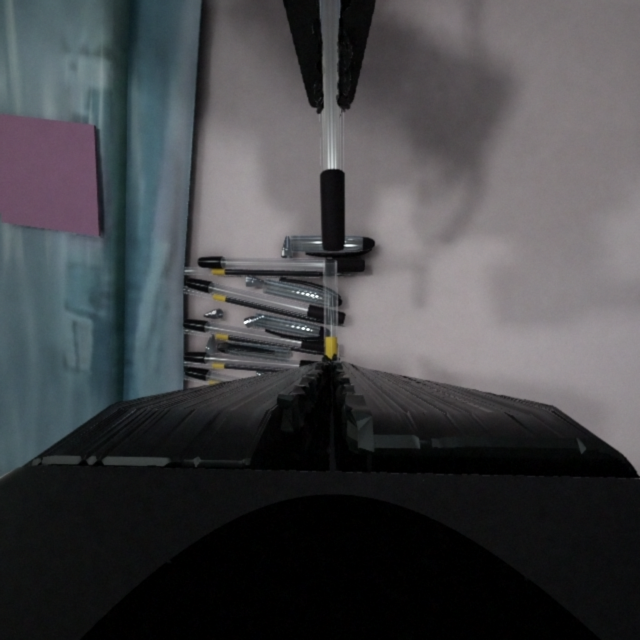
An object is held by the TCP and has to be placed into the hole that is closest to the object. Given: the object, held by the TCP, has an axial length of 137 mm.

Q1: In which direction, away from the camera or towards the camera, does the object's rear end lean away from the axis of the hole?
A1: Towards
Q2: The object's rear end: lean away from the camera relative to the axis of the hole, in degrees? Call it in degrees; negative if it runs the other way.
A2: -18
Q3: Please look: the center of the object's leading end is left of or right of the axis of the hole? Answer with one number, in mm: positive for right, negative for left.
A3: -1.5
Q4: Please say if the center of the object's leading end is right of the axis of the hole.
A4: No
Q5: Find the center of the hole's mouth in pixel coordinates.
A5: (333, 250)
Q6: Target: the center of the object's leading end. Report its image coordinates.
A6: (330, 261)
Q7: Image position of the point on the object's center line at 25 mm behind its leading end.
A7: (331, 322)
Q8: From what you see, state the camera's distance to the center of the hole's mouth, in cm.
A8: 10.2 cm
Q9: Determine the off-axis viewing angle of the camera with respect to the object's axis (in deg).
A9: 72
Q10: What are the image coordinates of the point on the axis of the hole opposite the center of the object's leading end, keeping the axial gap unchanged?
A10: (333, 261)
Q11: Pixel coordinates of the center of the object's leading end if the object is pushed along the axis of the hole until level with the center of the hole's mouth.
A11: (329, 250)
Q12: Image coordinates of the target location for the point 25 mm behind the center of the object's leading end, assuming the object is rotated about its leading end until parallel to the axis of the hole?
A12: (332, 320)
